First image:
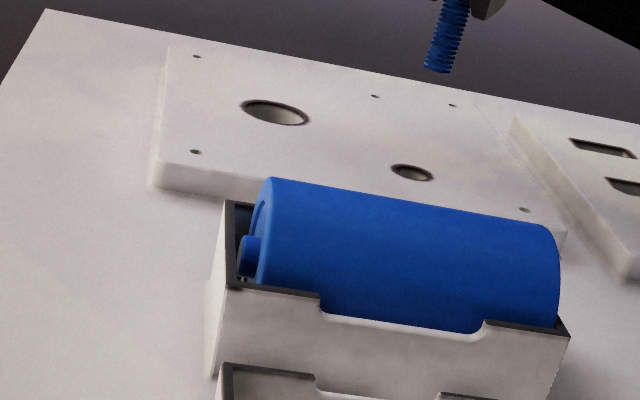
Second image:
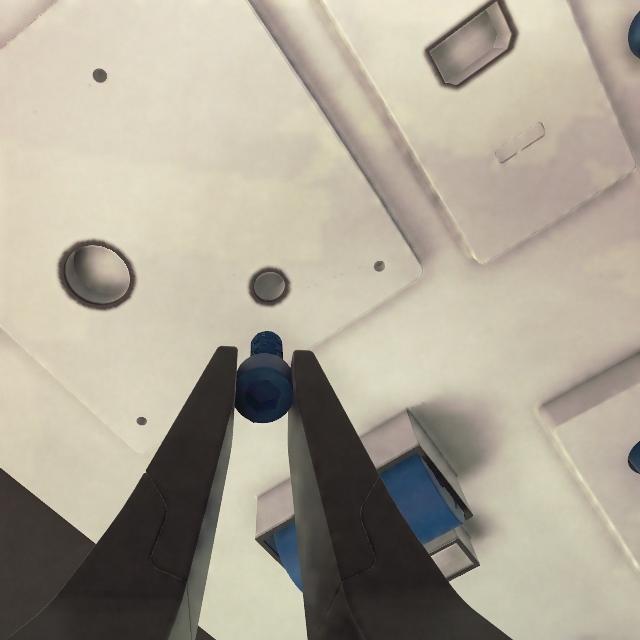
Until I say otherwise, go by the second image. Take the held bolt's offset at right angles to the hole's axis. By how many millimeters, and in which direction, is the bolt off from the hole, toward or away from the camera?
3 mm away from the camera
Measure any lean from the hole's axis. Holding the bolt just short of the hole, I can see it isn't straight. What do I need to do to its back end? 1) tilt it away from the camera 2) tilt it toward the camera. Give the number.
1
